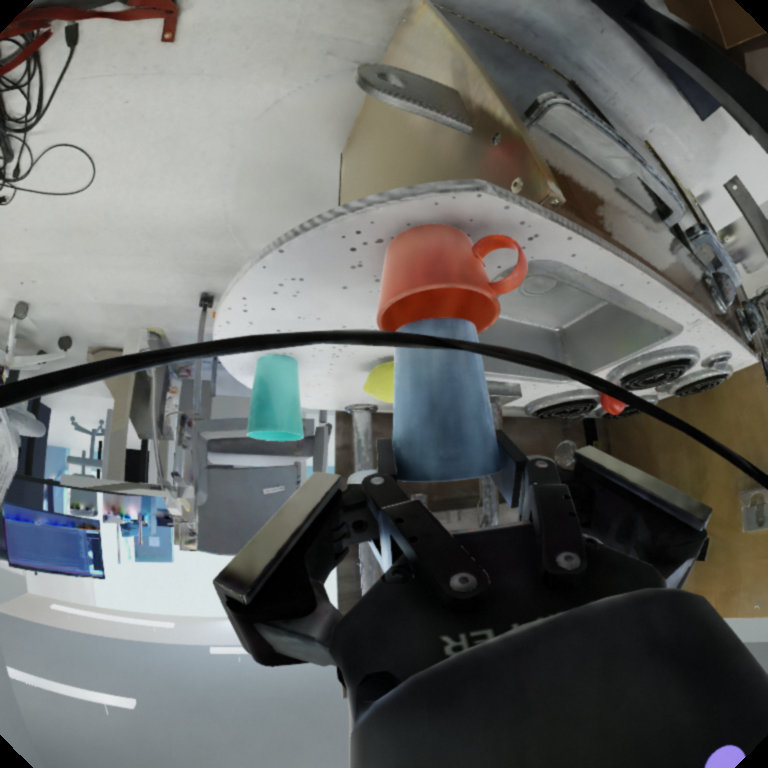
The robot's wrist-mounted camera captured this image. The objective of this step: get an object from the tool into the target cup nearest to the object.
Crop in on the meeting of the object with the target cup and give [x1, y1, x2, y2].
[310, 260, 600, 550]
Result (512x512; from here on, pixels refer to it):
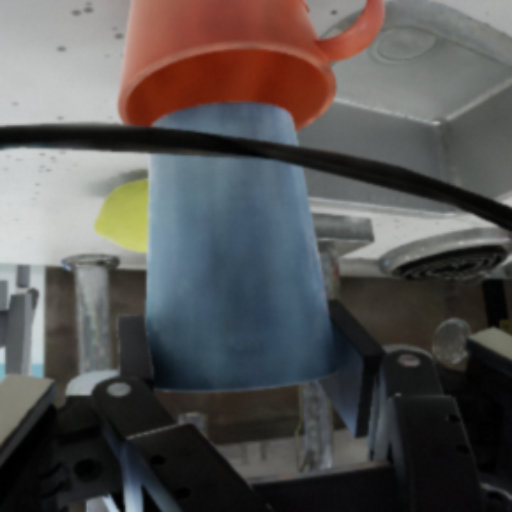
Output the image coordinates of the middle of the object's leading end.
(220, 123)
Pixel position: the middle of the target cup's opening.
(228, 105)
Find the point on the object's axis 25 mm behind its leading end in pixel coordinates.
(229, 217)
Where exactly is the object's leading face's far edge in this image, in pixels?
(223, 141)
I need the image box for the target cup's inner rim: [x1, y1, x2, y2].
[126, 50, 328, 147]
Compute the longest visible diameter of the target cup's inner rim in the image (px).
204
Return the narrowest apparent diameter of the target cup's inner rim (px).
95
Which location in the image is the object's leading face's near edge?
(216, 100)
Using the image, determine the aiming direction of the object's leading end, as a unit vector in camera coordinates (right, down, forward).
[-0.06, -0.99, 0.14]
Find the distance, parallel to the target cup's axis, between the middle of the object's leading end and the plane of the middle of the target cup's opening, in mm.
4.9 mm
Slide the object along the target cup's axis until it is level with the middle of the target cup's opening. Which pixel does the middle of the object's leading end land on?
(218, 106)
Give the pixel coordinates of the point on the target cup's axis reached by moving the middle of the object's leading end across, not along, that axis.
(230, 121)
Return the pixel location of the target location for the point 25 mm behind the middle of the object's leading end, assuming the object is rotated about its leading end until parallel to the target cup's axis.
(230, 213)
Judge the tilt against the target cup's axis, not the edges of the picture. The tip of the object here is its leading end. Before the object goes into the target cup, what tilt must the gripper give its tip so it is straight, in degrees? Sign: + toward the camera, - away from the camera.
-10°
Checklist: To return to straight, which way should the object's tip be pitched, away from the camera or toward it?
The tip should be pitched 10° away from the camera.
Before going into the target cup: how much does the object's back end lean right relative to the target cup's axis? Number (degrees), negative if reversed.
-1
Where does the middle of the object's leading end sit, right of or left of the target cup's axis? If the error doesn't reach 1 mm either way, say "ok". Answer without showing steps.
Left
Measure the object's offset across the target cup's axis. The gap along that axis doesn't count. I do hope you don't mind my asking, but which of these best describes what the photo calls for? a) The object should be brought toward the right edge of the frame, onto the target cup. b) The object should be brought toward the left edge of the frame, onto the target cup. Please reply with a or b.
a
